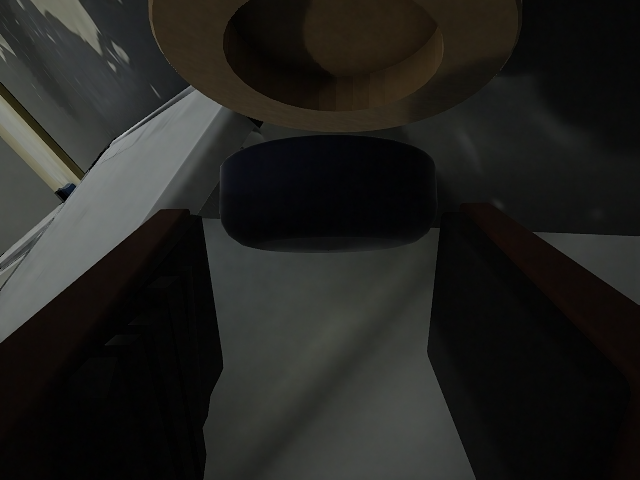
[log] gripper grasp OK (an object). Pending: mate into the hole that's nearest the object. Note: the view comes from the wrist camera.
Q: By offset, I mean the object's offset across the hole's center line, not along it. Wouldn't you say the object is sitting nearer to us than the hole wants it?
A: No

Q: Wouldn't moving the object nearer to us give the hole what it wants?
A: Yes

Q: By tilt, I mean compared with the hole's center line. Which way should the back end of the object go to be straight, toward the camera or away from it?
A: Toward the camera, by 3°.

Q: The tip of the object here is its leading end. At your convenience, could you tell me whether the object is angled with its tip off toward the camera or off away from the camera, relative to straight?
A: Toward

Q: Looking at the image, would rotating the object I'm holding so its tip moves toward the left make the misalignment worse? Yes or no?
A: Yes
